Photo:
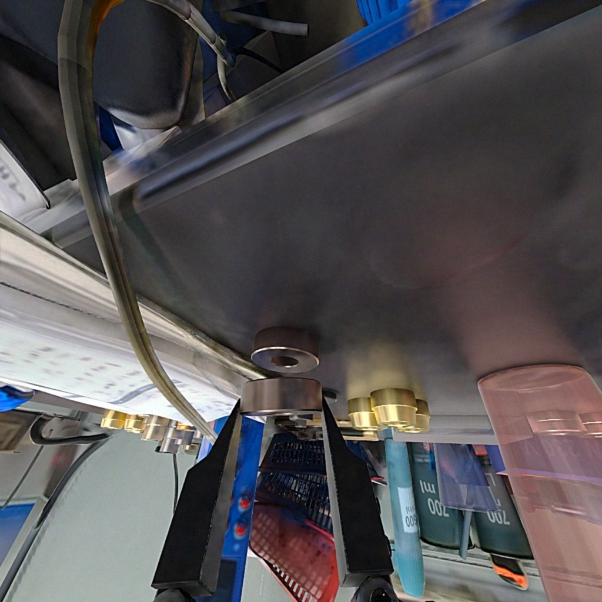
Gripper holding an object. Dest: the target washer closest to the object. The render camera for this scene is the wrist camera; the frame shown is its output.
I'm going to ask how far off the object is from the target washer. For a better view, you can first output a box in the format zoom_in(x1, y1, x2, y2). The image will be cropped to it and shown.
zoom_in(220, 300, 350, 430)
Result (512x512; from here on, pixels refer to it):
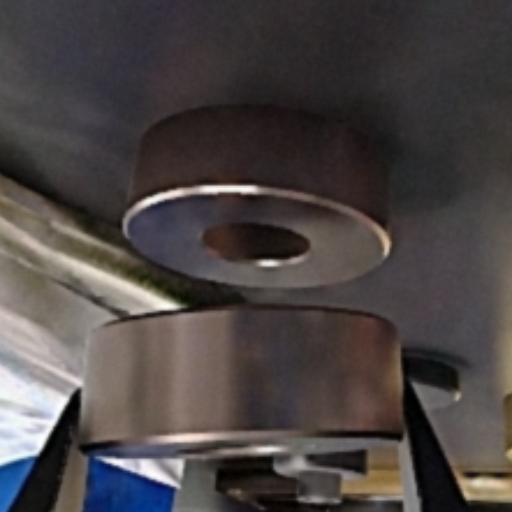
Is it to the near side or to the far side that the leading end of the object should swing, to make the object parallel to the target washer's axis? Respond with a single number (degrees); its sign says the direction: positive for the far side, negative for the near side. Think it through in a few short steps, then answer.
If it were straight, the object would be seen about 75° from end-on
It's seen about 81° from end-on
Its rear end leans 81 - 75 = 6° to the far side, so its leading end points to the near side
So: +6
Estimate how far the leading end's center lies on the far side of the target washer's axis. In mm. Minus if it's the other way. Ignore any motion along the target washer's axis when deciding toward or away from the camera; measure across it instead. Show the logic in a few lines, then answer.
Leading end at (244, 333), target washer at (255, 245)
Gap along the axis ≈ 15.8 mm
Pushed straight on, it lands at (256, 217)
Its miss has a component of 28.1 px to the near side
Scale that way ≈ 2.56 px/mm
Offset = 28.1 / 2.56 = 11.0 mm
So: -11.0
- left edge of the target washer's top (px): (120, 233)
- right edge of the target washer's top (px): (388, 257)
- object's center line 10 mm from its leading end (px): (244, 417)
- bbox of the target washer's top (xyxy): [120, 190, 389, 289]
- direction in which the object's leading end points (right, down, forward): [-0.04, -0.88, 0.48]
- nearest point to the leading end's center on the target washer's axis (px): (244, 355)
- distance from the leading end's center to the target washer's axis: 11.0 mm
